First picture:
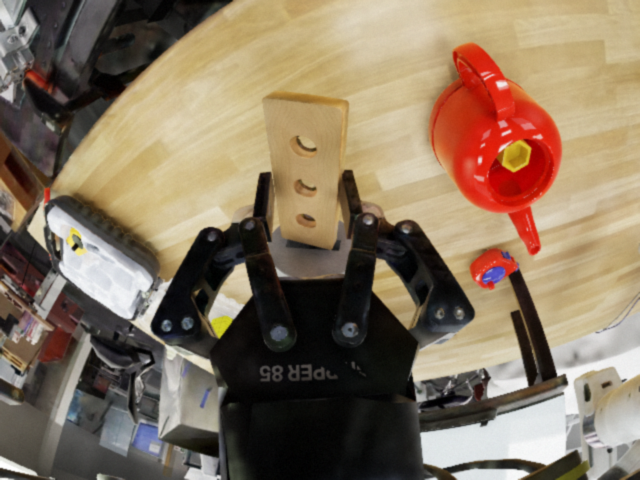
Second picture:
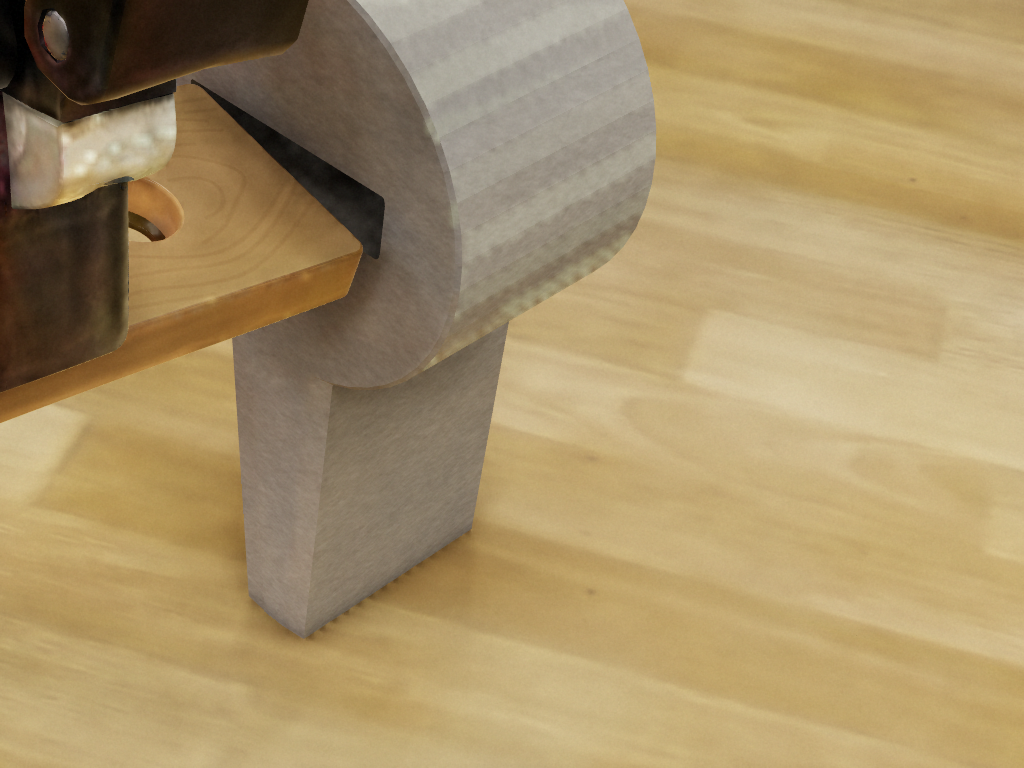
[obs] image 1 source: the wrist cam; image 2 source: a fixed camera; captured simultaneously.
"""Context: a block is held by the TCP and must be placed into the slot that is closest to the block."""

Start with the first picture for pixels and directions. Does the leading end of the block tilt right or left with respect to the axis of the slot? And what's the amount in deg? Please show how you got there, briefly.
Leading end at (309, 240)
50 mm back along its center line: (308, 193)
If it were straight, that would be at (307, 186)
The difference has a component of 0.5 px right
At about 1.56 px/mm, that's 0.5 / 1.56 = 0.3 mm
Its back end leans asin(0.3 / 50) = 0° that way
=> 0 degrees
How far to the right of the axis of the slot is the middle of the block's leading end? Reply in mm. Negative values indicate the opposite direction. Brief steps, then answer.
Leading end at (309, 240), slot at (313, 243)
Gap along the axis ≈ 4.2 mm
Pushed straight in, it lands at (309, 244)
Its miss has a component of 4.0 px left
Scale that way ≈ 1.28 px/mm
Offset = 4.0 / 1.28 = 3.1 mm
=> -3.1
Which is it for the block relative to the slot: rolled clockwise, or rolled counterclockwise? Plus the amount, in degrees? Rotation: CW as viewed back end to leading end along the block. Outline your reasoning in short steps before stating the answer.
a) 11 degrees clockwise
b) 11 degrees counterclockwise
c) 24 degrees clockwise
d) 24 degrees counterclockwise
Across its leading end, its midline runs from (285, 234) to (334, 246)
Matched to the slot, that would run from (283, 238) to (335, 242)
So it's rolled about 11° clockwise
=> a
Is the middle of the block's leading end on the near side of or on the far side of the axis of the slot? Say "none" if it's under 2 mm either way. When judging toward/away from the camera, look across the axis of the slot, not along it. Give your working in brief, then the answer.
The first picture: leading end at (309, 240), slot at (313, 243)
The second picture: leading end at (275, 182), slot at (282, 168)
Let g be the gap along the axis, d the offset away from the first picture's camera, and s the offset to the right in the first picture
s ≈ -3.1 mm
In the first picture it looks 2.6 mm out along the axis: 0.7 g + 0.72 d + 0.01 s = 2.6
In the second picture it looks 1.4 mm across the axis (down is positive): 0.81 d - 0.58 s = 1.4
Solving: g = 4.3 mm, d = -0.5 mm
=> none
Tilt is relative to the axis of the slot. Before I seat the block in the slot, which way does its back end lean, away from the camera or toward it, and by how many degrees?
Toward the camera, by 8 degrees.
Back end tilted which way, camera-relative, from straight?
Toward the camera.
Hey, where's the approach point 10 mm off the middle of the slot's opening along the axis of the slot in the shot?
(313, 234)
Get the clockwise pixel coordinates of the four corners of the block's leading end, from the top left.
(287, 229), (335, 241), (332, 251), (282, 239)
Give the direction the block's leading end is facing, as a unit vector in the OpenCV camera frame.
[-0.02, 0.60, 0.80]
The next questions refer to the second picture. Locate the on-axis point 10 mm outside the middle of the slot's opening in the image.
(230, 193)
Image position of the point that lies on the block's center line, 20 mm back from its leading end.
(166, 216)
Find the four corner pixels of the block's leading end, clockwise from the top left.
(199, 77), (372, 242), (353, 294), (185, 129)
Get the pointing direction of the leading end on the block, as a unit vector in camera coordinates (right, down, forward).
[0.68, -0.29, 0.67]
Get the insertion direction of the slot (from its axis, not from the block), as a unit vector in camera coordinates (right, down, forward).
[0.68, -0.42, 0.60]
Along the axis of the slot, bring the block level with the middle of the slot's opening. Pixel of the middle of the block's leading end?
(296, 172)
